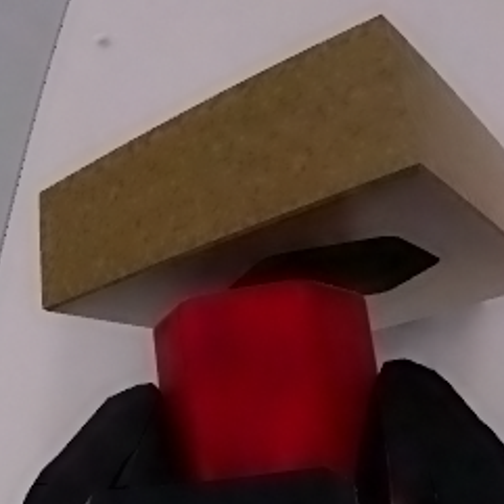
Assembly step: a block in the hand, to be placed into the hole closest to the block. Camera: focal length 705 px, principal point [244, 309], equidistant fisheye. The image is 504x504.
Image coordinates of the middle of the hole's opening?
[333, 276]
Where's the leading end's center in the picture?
[257, 307]
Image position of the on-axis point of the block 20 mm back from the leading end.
[271, 408]
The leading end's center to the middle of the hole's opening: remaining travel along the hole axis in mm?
6.5 mm
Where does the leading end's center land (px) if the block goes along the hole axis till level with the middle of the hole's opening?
[253, 276]
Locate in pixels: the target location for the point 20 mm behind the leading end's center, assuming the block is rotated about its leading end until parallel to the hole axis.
[270, 408]
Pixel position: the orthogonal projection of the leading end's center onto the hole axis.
[338, 306]
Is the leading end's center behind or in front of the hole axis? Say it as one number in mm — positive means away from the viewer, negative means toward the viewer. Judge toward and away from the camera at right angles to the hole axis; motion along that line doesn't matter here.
-8.3
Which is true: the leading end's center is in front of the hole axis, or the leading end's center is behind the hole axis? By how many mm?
8.3 mm in front
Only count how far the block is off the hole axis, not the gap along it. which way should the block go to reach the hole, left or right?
right
